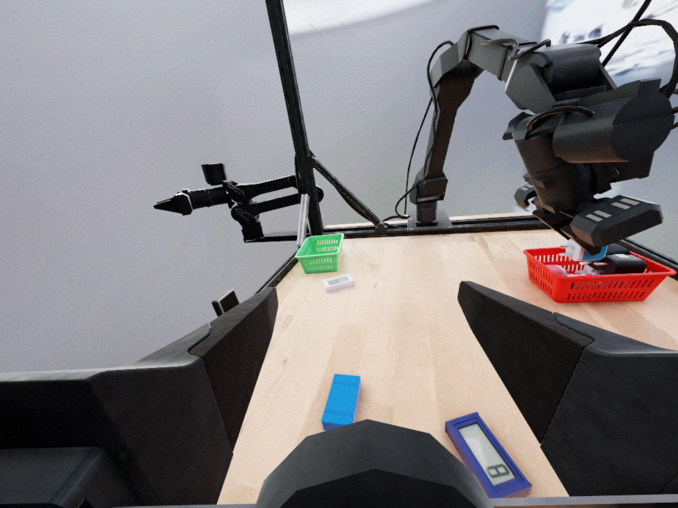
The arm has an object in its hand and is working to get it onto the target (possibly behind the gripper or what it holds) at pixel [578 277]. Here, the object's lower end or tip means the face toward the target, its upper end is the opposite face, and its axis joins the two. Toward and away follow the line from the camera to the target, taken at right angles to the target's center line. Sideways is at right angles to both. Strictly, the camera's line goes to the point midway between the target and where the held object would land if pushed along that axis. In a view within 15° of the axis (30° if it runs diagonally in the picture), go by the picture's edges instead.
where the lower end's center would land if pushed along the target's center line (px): (578, 277)
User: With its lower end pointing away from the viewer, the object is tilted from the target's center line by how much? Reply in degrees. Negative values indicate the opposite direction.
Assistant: 2.5
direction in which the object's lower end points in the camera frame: [0.20, 0.90, 0.39]
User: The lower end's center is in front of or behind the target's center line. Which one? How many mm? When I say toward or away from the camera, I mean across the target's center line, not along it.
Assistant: Unclear from this view: somewhere between 2.0 mm in front and 14.0 mm behind. I'd look again from closer, or from another side.
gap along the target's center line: 33.4 mm
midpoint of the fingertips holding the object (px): (585, 249)
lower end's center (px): (583, 258)
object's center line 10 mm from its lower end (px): (584, 252)
